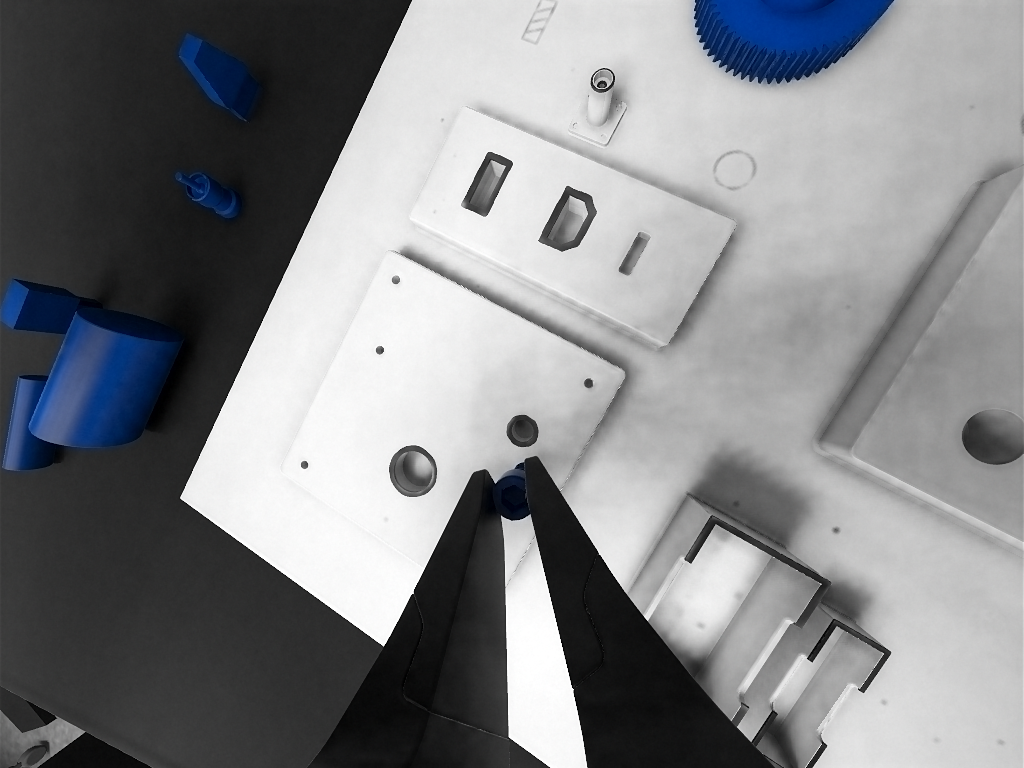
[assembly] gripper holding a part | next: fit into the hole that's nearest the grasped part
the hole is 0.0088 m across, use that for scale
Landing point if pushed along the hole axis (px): (526, 468)
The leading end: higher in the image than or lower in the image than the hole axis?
Lower
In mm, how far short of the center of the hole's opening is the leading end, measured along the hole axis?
Can't tell exactly from nearly end-on: probably 4 to 17 mm. A side view would help.
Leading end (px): (524, 472)
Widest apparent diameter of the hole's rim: 23 px
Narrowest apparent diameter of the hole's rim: 22 px
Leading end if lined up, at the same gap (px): (520, 433)
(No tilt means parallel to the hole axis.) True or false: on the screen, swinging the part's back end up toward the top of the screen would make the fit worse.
True
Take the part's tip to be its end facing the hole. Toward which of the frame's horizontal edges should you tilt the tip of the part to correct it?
Toward the top edge
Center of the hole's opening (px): (522, 431)
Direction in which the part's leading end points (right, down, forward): [0.15, 0.03, 0.99]
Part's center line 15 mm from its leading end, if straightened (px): (519, 486)
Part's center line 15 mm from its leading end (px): (519, 484)
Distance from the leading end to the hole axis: 14.7 mm
